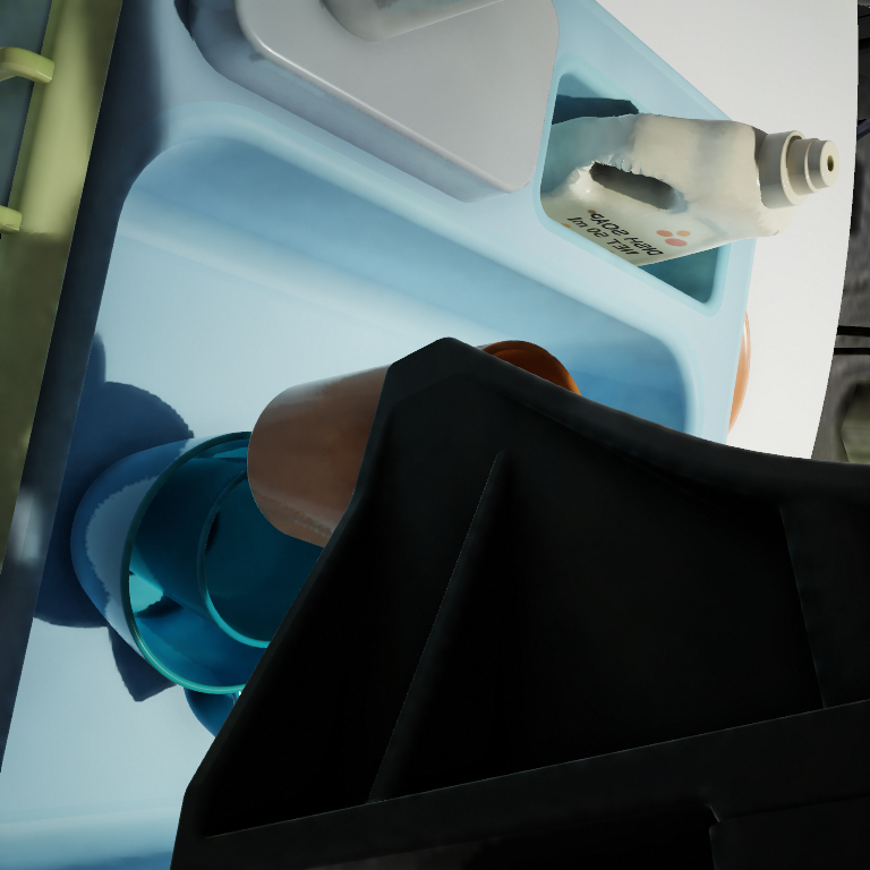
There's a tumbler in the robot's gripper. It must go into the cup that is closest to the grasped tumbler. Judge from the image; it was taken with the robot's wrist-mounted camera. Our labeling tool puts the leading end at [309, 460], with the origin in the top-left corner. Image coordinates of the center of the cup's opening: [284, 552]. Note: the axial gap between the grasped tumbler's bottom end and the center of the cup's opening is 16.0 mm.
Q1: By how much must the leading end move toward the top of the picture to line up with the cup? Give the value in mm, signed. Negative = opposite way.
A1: -19

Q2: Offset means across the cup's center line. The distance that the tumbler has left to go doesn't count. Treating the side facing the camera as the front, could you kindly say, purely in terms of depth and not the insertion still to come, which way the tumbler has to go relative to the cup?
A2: Toward the back

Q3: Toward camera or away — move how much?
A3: 11 mm away from the camera.

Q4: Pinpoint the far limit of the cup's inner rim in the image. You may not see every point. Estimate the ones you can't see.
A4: [351, 564]

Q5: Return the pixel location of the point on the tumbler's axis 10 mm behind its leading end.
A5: [342, 462]

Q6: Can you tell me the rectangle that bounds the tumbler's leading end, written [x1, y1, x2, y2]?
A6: [243, 382, 367, 538]

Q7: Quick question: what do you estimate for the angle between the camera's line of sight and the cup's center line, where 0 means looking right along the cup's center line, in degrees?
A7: 37

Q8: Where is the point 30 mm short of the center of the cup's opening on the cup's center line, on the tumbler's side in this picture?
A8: [376, 578]

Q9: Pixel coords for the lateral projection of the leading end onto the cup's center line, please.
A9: [330, 565]

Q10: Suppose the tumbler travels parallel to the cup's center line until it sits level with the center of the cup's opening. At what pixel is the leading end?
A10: [262, 453]

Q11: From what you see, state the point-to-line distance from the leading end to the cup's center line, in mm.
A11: 22
